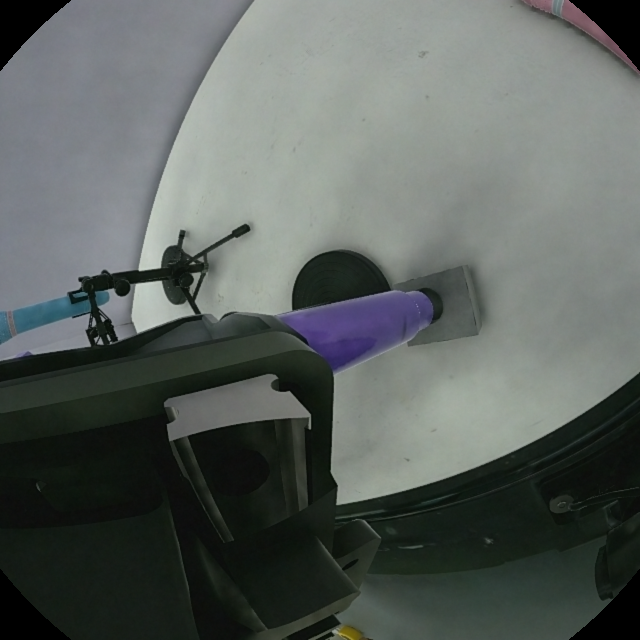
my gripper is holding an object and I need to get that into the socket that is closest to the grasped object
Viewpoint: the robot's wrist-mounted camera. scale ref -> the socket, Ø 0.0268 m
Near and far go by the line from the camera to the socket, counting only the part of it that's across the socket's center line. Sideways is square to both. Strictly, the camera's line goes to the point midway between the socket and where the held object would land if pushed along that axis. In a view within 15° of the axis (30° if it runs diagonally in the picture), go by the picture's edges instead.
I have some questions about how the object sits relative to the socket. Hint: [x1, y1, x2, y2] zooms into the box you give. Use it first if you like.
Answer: [320, 220, 500, 400]
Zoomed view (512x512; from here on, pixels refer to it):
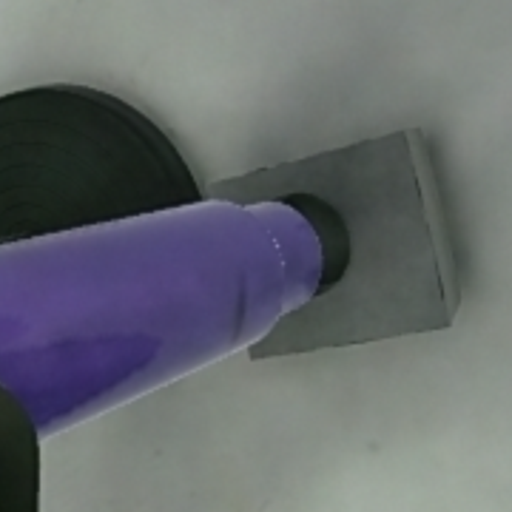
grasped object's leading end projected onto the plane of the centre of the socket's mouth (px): [300, 243]
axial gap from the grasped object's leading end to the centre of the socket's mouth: 18.9 mm
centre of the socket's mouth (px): [299, 246]
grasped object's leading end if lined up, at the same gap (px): [276, 258]
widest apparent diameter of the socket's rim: 107 px
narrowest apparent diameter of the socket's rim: 98 px
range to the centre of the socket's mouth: 20.4 cm
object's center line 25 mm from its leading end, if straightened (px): [239, 276]
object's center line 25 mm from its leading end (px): [212, 278]
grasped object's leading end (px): [277, 256]
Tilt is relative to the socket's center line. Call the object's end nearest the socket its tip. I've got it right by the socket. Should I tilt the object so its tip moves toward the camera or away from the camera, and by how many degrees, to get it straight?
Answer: Tip away from the camera, 14°
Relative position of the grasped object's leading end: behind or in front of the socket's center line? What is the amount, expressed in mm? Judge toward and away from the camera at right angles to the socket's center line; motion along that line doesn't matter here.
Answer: 0.6 mm in front
